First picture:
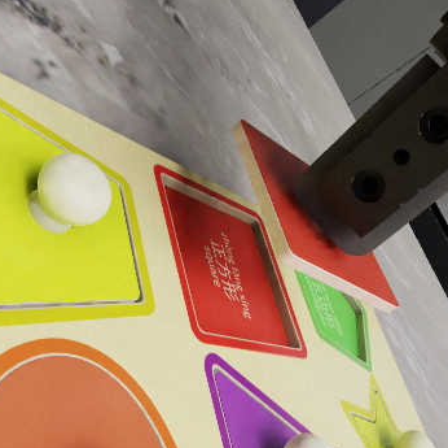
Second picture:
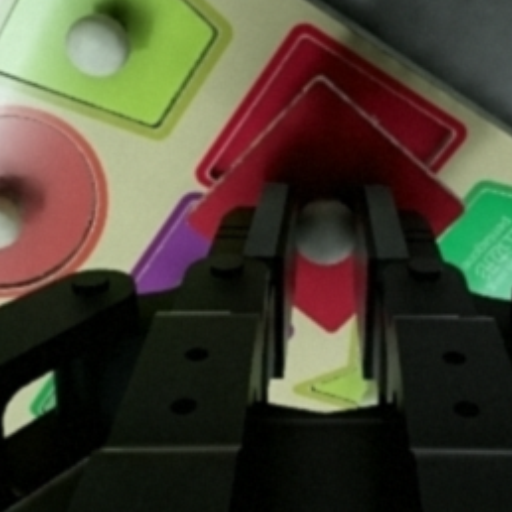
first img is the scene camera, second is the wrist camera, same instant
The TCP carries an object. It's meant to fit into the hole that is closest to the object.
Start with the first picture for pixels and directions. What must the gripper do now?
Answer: Tilt the object's back end 6° down in the image, pivoting on its leading end. Roll it 8° counterclockwise, as seen from its back end. Shift the object 1 mm away from the camera. Then guide it straight in.
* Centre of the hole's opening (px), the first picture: (234, 264)
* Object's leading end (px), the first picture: (309, 220)
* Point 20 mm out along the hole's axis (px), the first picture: (295, 227)
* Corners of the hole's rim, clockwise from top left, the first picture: (160, 172), (258, 219), (302, 349), (199, 331)
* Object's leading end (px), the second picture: (326, 208)
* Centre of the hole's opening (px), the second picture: (329, 154)
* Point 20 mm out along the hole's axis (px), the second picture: (329, 197)
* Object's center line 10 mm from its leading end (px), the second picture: (325, 230)
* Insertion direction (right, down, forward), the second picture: [-0.02, -0.46, 0.89]
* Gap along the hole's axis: 24 mm
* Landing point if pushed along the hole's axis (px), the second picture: (327, 155)
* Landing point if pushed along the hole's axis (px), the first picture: (234, 266)
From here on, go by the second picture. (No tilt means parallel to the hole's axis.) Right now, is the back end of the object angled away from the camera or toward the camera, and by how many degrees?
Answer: Toward the camera, 6 degrees
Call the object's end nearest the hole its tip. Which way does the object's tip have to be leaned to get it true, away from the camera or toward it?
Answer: Toward
